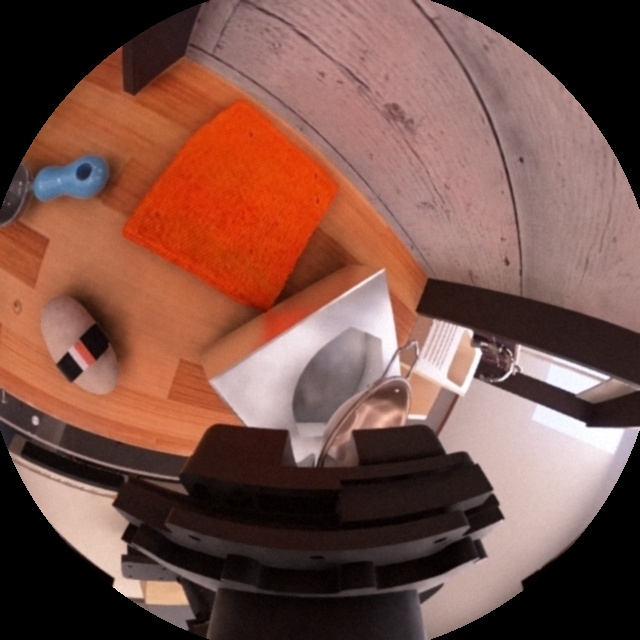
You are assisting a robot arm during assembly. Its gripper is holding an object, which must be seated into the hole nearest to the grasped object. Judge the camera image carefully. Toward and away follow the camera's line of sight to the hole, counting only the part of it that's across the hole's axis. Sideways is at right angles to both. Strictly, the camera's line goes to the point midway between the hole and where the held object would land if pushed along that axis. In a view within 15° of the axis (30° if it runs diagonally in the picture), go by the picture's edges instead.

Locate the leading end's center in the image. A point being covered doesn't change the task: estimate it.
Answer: (343,422)
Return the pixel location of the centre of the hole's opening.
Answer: (343,387)
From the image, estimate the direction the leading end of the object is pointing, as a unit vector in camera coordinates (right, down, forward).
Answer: [-0.63, -0.21, 0.75]
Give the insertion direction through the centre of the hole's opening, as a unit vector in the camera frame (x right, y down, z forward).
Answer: [-0.58, -0.24, 0.78]
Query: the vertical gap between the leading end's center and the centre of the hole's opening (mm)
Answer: 3.8
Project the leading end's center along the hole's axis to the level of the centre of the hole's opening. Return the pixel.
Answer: (340,420)
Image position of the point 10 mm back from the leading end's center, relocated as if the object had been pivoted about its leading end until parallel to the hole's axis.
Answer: (352,429)
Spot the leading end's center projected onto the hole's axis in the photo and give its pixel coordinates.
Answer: (347,389)
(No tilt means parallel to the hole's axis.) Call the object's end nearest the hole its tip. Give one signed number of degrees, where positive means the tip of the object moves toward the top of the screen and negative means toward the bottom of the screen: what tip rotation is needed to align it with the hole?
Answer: 3.8
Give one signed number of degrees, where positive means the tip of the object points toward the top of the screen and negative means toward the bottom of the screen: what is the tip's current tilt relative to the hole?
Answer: -3.8
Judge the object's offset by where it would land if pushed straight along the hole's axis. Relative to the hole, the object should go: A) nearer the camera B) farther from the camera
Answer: A
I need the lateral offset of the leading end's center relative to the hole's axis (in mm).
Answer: 32.1
